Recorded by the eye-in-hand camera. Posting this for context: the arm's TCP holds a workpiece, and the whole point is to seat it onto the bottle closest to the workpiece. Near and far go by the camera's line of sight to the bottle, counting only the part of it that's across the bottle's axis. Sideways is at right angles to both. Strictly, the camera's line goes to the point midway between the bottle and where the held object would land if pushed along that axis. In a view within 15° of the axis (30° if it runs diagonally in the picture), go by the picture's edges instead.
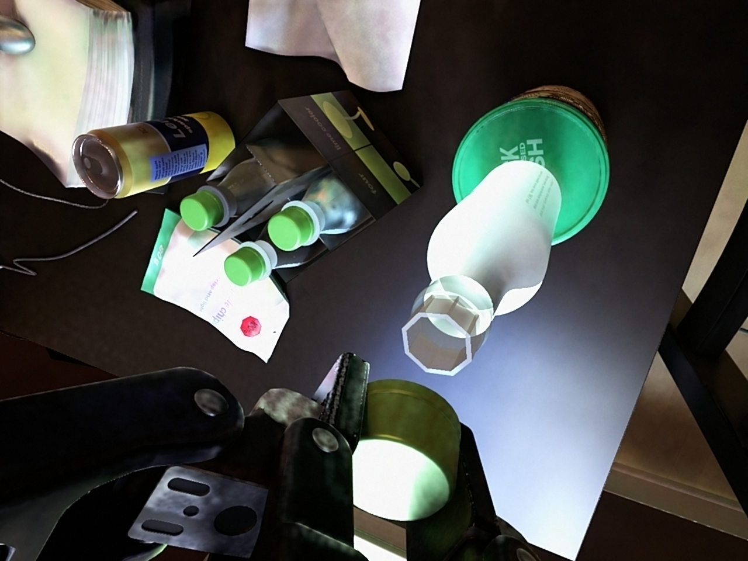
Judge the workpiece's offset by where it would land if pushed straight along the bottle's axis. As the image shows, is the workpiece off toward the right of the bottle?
Yes
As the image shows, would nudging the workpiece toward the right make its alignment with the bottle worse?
Yes
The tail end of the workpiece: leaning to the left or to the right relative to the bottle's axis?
Right
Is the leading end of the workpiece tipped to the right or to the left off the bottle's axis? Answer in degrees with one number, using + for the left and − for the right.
+12
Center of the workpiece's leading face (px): (401, 423)
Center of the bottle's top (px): (435, 344)
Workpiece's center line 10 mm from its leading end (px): (393, 458)
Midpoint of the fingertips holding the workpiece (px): (389, 417)
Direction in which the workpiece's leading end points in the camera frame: [0.22, -0.50, 0.84]
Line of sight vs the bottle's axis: 37°
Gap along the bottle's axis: 33 mm
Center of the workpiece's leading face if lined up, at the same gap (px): (393, 418)
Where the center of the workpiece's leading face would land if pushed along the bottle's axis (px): (442, 347)
